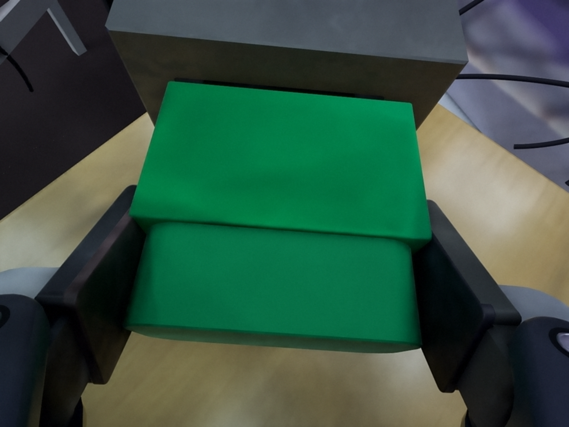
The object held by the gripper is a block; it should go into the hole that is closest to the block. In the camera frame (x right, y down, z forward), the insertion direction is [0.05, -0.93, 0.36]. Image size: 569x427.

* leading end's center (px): (287, 132)
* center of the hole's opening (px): (278, 120)
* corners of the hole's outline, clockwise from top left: (173, 77), (385, 96), (356, 152), (193, 139)
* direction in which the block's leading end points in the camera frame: [0.06, -0.89, 0.45]
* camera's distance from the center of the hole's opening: 12.0 cm
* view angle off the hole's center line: 53°
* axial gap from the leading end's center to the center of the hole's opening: 14 mm
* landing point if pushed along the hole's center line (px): (289, 93)
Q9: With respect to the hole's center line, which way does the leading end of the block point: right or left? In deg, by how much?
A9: right, 1°
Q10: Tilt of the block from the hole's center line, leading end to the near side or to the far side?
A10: far side
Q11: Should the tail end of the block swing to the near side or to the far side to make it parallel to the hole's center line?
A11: far side
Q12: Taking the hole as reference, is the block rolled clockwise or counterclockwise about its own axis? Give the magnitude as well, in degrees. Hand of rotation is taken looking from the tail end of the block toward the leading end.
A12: counterclockwise, 1°
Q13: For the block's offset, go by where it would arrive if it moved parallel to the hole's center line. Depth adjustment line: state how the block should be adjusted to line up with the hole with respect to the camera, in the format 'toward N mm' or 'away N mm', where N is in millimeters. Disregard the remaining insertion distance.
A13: away 14 mm
